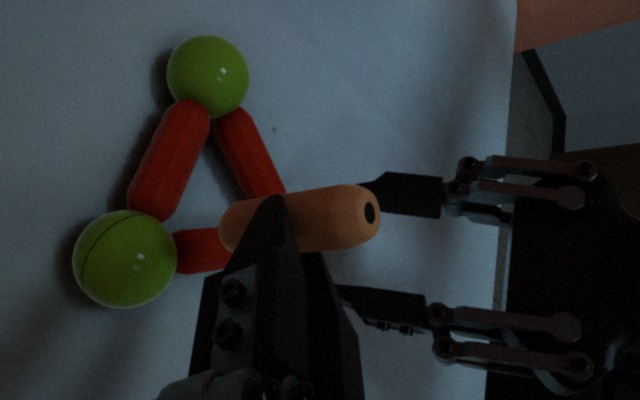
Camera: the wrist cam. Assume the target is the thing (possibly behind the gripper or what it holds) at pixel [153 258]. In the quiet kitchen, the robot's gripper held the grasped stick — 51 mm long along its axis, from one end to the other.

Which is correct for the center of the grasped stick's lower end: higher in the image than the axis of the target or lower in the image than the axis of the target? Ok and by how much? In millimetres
higher, 8.3 mm
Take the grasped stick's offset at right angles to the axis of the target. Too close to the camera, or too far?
Too far.
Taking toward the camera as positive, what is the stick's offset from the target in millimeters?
-13.3 mm
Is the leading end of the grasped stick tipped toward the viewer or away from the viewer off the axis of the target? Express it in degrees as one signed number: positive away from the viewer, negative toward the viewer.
-7
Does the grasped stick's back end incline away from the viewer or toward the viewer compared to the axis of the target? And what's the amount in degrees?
away, 7°
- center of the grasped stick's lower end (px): (231, 230)
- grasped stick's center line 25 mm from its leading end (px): (293, 222)
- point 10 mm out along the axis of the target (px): (170, 258)
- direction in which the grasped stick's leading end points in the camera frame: [-0.84, 0.13, 0.54]
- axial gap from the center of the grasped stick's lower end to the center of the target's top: 24.2 mm
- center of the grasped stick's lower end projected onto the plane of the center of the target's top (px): (186, 233)
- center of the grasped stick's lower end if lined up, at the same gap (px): (197, 258)
